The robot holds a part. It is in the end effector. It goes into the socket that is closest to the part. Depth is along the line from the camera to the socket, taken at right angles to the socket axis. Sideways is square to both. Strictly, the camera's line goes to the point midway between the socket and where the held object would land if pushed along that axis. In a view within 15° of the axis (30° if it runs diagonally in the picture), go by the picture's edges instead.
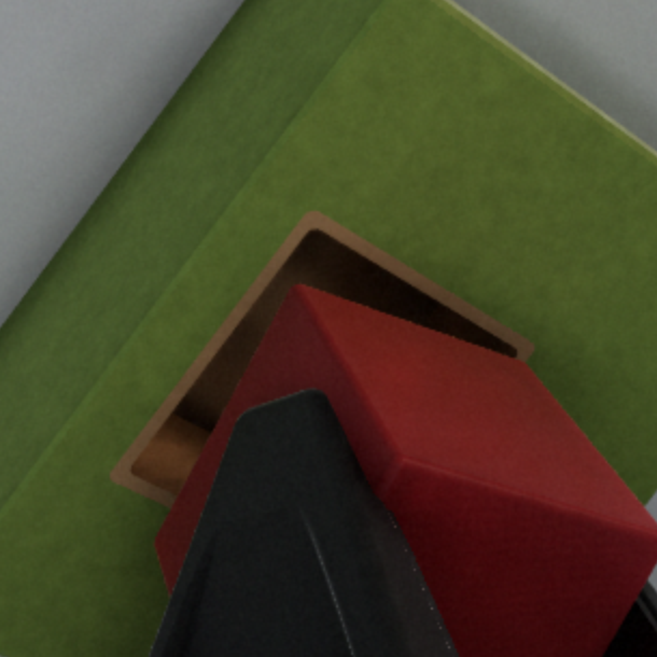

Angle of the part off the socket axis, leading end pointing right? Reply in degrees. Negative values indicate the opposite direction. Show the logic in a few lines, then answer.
Leading end at (344, 448)
10 mm back along its center line: (377, 511)
If it were straight, that would be at (376, 511)
The difference has a component of 0.6 px right
At about 10.95 px/mm, that's 0.6 / 10.95 = 0.1 mm
Its tail end leans asin(0.1 / 10) = 1° that way, so its leading end points left
=> -1
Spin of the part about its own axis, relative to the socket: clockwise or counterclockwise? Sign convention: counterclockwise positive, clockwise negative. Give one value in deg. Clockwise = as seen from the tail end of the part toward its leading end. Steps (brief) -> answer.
Across its leading end, its midline runs from (275, 572) to (414, 320)
Matched to the socket, that would run from (255, 565) to (434, 329)
So it's rolled about 10° counterclockwise
=> 10
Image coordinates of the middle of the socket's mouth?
(331, 409)
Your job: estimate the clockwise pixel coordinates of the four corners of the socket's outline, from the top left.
(312, 225), (520, 351), (348, 576), (126, 472)
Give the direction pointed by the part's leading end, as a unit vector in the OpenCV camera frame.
[-0.33, -0.28, 0.90]
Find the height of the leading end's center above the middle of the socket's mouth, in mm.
6.4
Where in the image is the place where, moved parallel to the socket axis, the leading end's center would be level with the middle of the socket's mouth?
(326, 411)
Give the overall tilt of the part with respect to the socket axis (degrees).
0
